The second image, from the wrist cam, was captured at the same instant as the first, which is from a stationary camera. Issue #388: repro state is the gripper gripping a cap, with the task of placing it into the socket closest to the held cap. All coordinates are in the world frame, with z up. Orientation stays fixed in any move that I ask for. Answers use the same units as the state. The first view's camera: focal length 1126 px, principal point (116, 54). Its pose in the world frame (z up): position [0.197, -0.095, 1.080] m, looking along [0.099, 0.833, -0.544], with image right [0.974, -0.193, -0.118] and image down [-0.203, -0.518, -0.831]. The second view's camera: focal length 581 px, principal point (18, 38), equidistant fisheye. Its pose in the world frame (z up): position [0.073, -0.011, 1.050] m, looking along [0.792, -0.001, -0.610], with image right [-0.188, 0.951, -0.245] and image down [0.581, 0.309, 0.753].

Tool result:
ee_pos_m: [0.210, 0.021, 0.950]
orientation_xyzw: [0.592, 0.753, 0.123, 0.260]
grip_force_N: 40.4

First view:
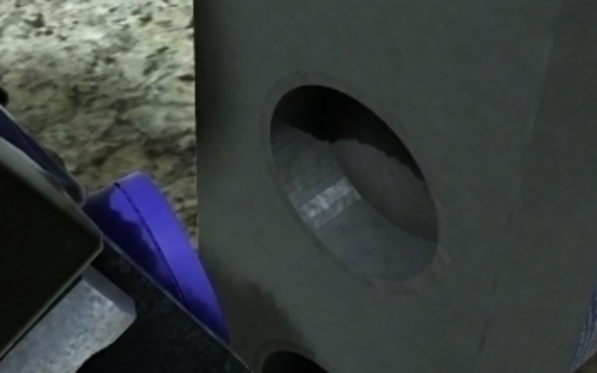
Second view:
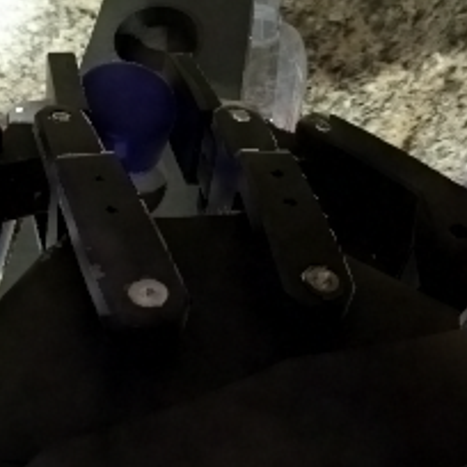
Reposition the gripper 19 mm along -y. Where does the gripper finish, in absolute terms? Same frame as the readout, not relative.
[0.210, 0.002, 0.950]

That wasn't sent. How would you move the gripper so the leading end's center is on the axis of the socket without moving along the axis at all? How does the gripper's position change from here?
[0.002, -0.004, -0.002]
